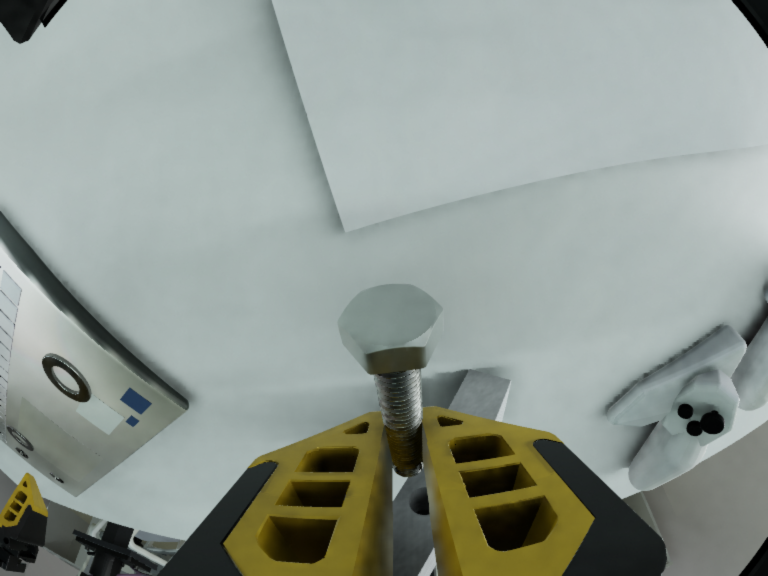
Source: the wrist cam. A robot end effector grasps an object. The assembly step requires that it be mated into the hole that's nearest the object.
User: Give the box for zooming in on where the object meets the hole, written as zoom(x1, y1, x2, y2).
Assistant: zoom(310, 386, 500, 576)
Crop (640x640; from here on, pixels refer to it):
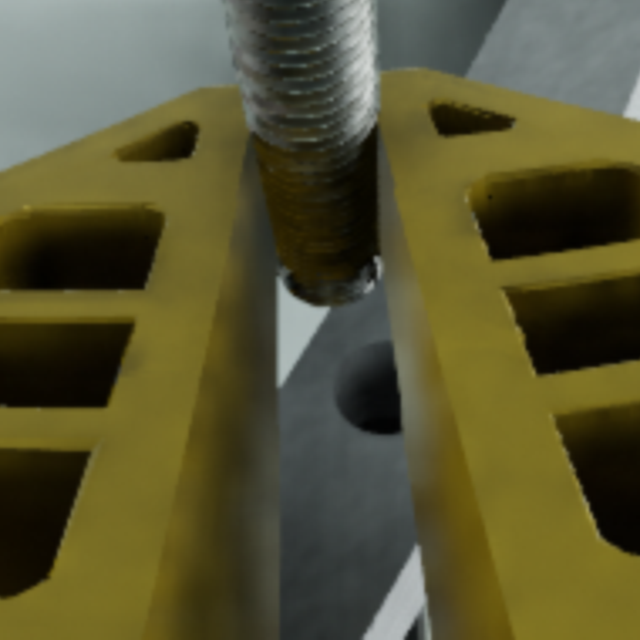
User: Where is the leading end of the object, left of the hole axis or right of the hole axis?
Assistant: Left
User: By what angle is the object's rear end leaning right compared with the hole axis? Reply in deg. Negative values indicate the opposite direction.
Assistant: -1
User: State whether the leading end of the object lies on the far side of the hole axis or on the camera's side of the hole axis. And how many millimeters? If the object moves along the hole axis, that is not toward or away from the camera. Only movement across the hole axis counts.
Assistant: 5.3 mm to the far side
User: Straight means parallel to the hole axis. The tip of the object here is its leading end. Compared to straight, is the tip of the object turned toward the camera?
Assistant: No
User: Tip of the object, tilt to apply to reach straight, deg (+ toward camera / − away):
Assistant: 7°
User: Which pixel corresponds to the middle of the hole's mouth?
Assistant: (386, 387)
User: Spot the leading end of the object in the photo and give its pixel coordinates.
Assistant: (331, 265)
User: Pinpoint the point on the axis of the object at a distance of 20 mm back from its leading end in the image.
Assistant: (319, 161)
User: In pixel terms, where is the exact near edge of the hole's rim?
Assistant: (389, 434)
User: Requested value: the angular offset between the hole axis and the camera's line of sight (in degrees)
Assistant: 24
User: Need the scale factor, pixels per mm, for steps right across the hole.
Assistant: 10.5
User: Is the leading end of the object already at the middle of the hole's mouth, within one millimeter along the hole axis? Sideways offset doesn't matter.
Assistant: No
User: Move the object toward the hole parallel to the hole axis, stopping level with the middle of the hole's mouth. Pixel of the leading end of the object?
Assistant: (337, 342)
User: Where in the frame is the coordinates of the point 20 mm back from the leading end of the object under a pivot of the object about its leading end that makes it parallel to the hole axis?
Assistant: (321, 135)
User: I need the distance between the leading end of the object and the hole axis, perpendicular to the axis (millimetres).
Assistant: 7.0
